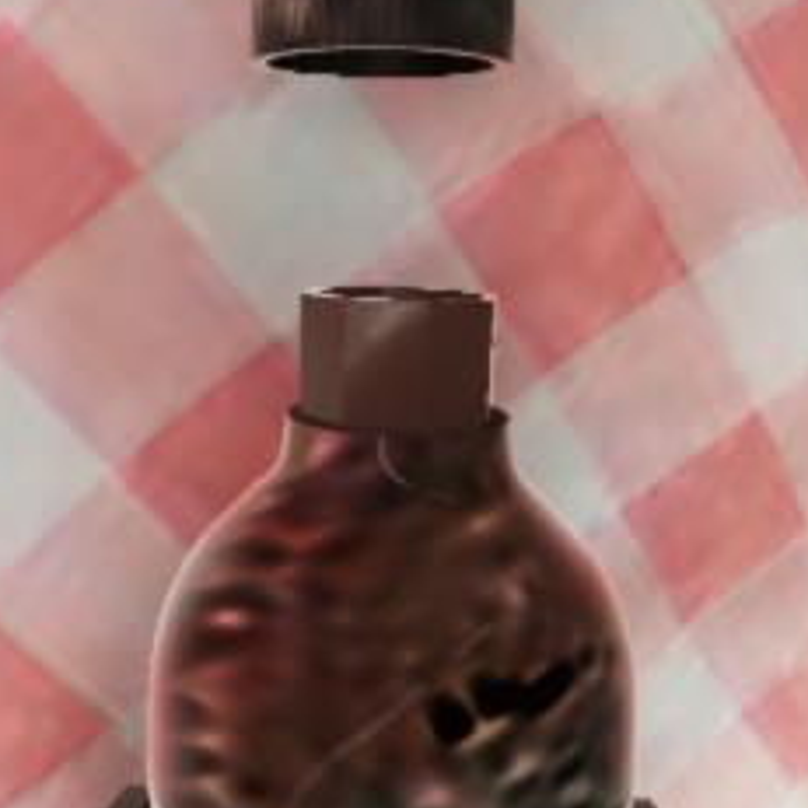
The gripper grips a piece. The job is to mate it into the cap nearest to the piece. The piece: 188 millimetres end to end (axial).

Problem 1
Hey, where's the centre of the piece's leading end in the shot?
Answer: [401, 292]
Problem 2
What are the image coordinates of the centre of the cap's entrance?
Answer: [381, 64]
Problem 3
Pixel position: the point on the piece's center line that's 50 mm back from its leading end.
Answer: [391, 684]
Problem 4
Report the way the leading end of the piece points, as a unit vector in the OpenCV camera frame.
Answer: [0.03, -0.94, -0.34]
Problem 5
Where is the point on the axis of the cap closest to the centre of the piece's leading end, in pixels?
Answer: [377, 296]
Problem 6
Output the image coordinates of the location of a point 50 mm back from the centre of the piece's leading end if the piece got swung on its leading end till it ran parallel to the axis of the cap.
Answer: [395, 677]
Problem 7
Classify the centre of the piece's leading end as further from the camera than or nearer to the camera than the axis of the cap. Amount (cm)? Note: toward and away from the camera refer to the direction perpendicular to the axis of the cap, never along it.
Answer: Can't tell exactly from this view: probably between 0.3 cm nearer and 1.0 cm further. A closer look or another angle would help.
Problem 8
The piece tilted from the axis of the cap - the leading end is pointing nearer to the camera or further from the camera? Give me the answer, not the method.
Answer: further
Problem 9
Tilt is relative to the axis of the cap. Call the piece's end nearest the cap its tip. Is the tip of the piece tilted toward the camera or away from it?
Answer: away
